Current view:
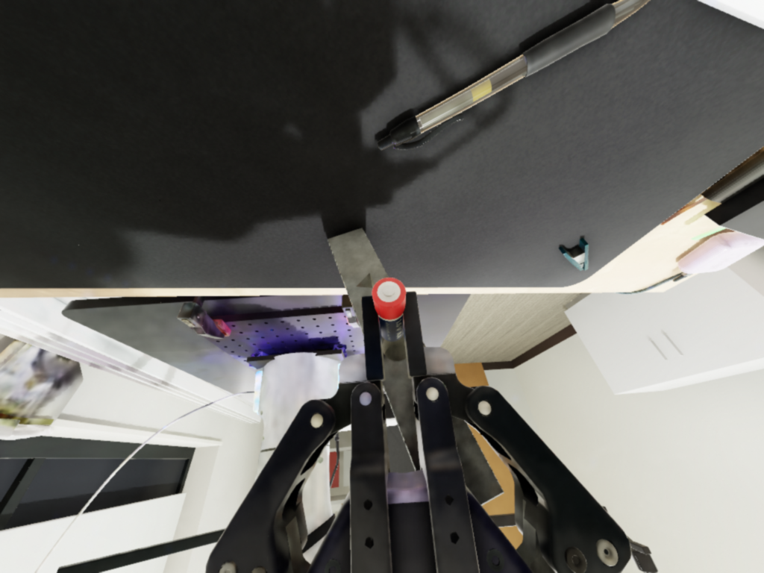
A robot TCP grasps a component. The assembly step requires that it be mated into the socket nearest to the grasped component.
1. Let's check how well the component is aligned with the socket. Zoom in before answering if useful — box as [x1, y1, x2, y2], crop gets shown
[340, 260, 470, 390]
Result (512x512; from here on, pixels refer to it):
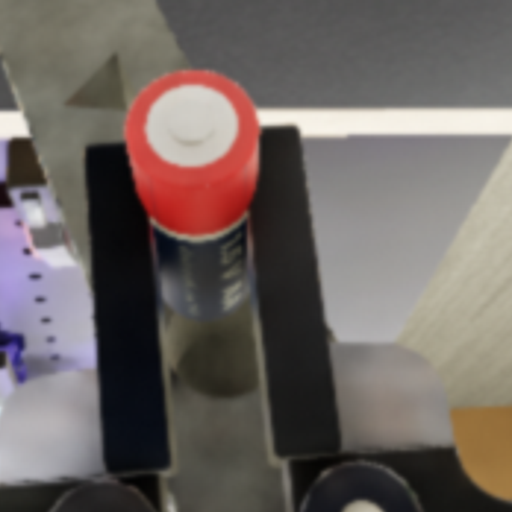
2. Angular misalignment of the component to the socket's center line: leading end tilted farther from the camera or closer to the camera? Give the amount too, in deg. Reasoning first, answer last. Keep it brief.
If it were straight, the component would be seen about 25° from end-on
It's seen about 19° from end-on
Its back end leans 25 - 19 = 6° closer to the camera, so its leading end points farther from the camera
So: Farther, 6°
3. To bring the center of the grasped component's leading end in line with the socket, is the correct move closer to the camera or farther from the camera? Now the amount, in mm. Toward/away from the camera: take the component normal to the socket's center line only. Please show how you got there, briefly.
Leading end at [204, 277], socket at [223, 340]
Gap along the axis ≈ 12.6 mm
Pushed straight in, it lands at [208, 310]
Its miss has a component of 31.6 px farther from the camera
Scale that way ≈ 5.95 px/mm
Offset = 31.6 / 5.95 = 5.3 mm
So: Closer, 5.3 mm
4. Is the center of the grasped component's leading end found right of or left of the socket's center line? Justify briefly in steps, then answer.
Leading end at [204, 277], socket at [223, 340]
Gap along the axis ≈ 12.6 mm
Pushed straight in, it lands at [208, 310]
Its miss has a component of 12.6 px left
Scale that way ≈ 6.27 px/mm
Offset = 12.6 / 6.27 = 2.0 mm
So: Left
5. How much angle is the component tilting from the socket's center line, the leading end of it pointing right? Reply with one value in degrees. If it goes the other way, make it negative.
-1
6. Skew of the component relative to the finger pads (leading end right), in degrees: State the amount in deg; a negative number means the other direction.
0
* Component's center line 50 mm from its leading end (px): [191, 122]
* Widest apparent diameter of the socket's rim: 116 px
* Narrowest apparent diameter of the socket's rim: 110 px
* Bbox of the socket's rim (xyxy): [165, 287, 281, 397]
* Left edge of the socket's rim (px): [165, 345]
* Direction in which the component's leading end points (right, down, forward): [0.06, 0.48, 0.87]
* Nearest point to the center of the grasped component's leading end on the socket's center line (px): [221, 309]
